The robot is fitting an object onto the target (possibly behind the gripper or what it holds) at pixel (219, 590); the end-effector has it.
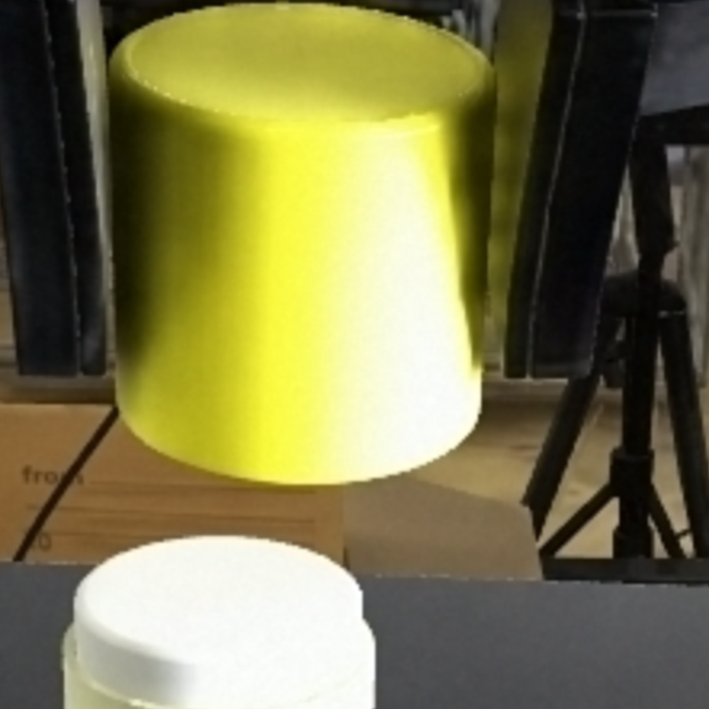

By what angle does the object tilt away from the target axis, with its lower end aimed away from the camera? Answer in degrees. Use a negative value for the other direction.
6.5

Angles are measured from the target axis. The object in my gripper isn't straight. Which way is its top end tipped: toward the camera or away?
Toward the camera.

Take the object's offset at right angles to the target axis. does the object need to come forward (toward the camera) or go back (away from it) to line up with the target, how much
forward, 1.7 mm

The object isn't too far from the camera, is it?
Yes, it is.

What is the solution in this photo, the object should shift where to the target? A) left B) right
A

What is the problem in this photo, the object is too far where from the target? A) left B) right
B

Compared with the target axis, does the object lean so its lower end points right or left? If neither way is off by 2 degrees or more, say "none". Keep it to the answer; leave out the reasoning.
none
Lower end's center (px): [299, 397]
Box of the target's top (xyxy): [72, 532, 364, 656]
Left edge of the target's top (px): [72, 590]
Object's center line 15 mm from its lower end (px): [302, 230]
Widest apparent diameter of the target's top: 291 px
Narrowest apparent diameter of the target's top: 123 px
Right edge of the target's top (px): [364, 591]
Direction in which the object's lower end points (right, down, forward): [-0.07, 0.83, 0.55]
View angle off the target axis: 64.7 degrees
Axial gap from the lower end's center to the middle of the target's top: 17.2 mm
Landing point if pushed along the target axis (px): [297, 583]
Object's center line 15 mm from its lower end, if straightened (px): [301, 222]
